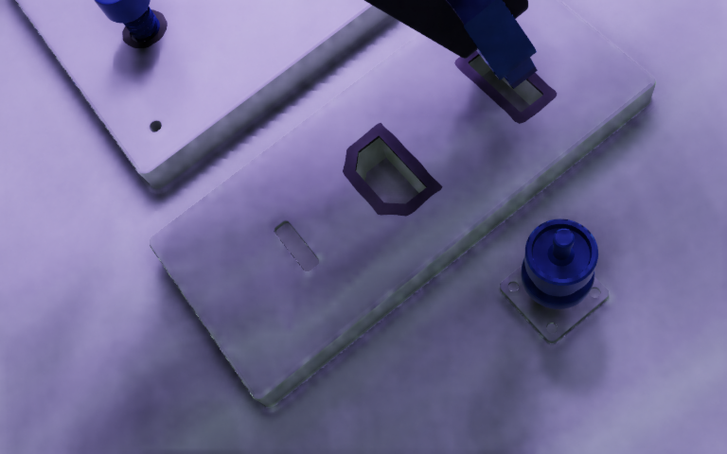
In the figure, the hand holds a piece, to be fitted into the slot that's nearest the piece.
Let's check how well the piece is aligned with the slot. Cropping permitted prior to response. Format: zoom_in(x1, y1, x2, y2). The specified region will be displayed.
zoom_in(420, 0, 580, 160)
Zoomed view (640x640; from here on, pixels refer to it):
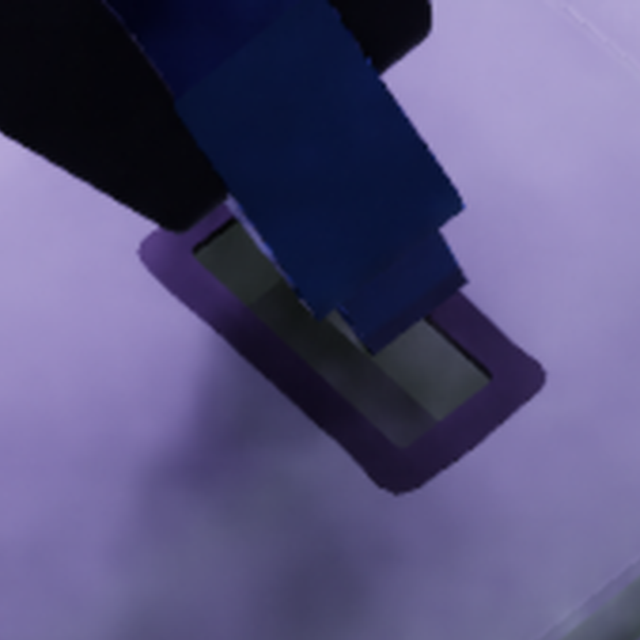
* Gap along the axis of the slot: 9 mm

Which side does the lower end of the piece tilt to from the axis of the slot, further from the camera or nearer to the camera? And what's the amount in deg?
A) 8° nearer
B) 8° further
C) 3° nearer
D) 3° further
B

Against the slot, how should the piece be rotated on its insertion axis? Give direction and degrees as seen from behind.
Anticlockwise 9°

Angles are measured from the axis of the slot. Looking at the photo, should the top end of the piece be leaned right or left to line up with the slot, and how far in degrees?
Right, 15°

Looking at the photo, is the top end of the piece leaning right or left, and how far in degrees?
Left, 15°

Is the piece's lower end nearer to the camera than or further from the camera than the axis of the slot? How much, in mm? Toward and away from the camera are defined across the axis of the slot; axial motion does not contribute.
Further, 1 mm

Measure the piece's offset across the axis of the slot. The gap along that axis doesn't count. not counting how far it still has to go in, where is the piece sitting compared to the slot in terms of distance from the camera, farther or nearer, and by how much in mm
farther, 1 mm
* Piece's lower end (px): (331, 208)
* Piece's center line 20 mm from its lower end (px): (227, 39)
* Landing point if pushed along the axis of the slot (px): (332, 299)
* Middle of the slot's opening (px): (338, 312)
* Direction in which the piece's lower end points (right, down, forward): [0.43, 0.23, 0.87]
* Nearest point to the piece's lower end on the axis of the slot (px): (337, 221)

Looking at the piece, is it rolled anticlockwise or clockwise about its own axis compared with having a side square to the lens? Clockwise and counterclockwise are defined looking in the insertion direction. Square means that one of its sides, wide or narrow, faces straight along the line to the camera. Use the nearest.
Anticlockwise
